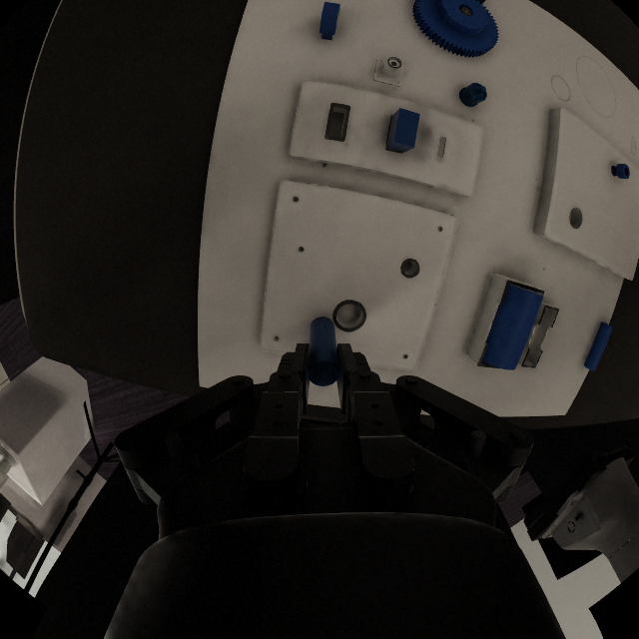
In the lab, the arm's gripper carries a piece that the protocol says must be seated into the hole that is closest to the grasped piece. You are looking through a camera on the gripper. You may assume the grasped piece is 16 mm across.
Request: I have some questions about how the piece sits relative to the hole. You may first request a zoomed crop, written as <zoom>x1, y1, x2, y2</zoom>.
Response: <zoom>250, 260, 400, 410</zoom>
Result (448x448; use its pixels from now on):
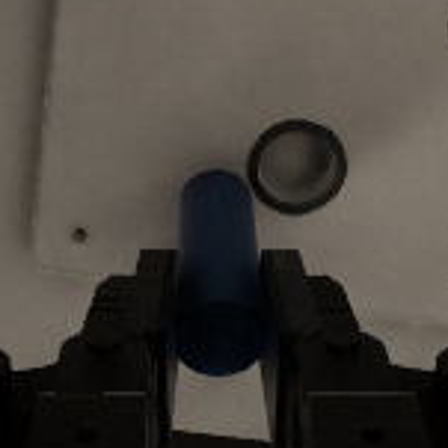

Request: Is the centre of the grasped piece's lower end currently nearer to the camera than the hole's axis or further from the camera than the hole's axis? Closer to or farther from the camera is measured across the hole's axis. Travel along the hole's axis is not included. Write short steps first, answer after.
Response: Leading end at (215, 201), hole at (297, 168)
Gap along the axis ≈ 1.3 mm
Pushed straight in, it lands at (215, 199)
Its miss has a component of 16.9 px further from the camera
Scale that way ≈ 4.26 px/mm
Offset = 16.9 / 4.26 = 4.0 mm
=> further

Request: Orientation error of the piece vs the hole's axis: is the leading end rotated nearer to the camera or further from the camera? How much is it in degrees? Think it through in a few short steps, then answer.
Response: If it were straight, the piece would be seen about 23° from end-on
It's seen about 28° from end-on
Its rear end leans 28 - 23 = 5° further from the camera, so its leading end points nearer to the camera
=> nearer, 5°

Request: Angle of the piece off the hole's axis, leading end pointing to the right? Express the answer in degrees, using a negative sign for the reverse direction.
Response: 1

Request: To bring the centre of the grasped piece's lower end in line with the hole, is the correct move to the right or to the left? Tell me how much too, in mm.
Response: right, 18.5 mm

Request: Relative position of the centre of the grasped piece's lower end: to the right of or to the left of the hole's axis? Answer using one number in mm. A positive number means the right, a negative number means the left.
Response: -18.5
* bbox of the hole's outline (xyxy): [257, 131, 336, 204]
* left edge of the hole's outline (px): (258, 175)
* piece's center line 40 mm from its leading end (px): (218, 307)
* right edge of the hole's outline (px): (336, 162)
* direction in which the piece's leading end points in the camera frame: [0.00, -0.45, 0.89]
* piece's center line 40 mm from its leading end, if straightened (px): (220, 291)
